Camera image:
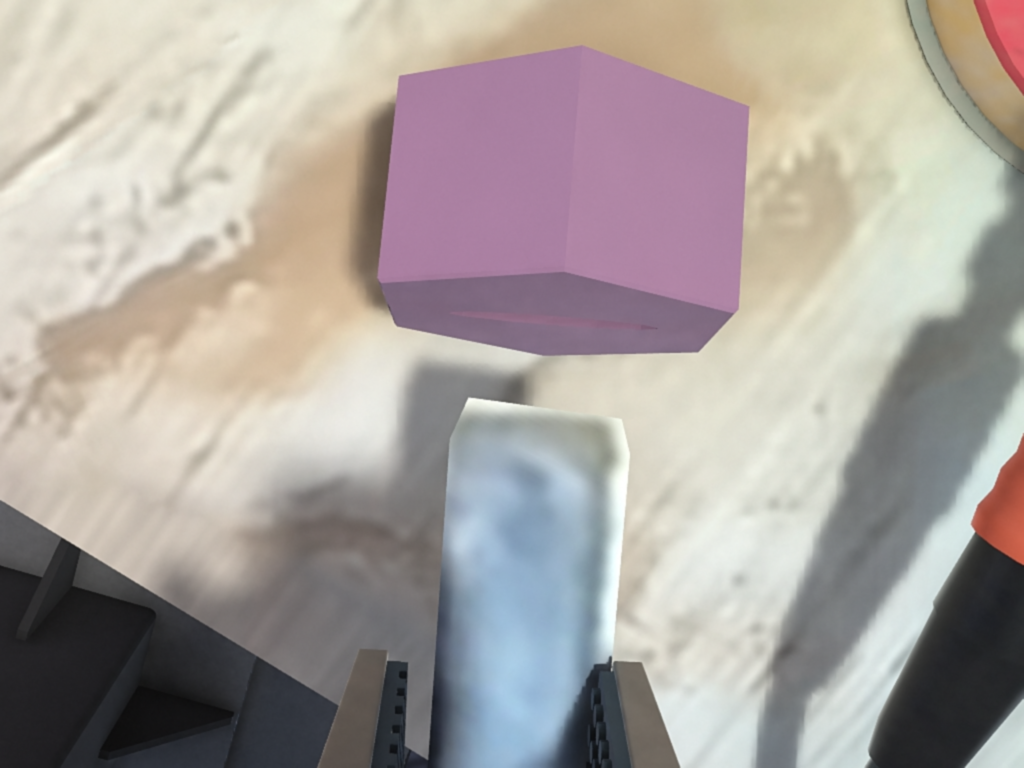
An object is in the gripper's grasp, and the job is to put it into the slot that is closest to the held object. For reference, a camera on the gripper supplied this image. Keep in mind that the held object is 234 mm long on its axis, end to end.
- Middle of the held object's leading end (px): [544, 405]
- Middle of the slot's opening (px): [552, 320]
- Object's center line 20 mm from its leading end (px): [530, 539]
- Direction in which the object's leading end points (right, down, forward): [0.11, -0.99, 0.08]
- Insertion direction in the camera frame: [0.08, -0.98, 0.16]
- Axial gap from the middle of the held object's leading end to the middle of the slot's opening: 13.7 mm
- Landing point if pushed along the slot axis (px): [551, 316]
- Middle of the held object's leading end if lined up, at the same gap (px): [545, 408]
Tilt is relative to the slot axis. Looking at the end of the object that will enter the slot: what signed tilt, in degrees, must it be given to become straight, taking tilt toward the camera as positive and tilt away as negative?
-5°
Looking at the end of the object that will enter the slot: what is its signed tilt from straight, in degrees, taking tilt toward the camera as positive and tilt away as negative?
5°
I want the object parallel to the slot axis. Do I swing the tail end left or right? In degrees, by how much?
1° right
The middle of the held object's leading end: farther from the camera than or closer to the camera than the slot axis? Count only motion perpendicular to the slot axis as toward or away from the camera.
Closer
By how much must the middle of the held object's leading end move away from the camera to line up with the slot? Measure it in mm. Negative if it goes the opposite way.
+2.7
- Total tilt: 5°
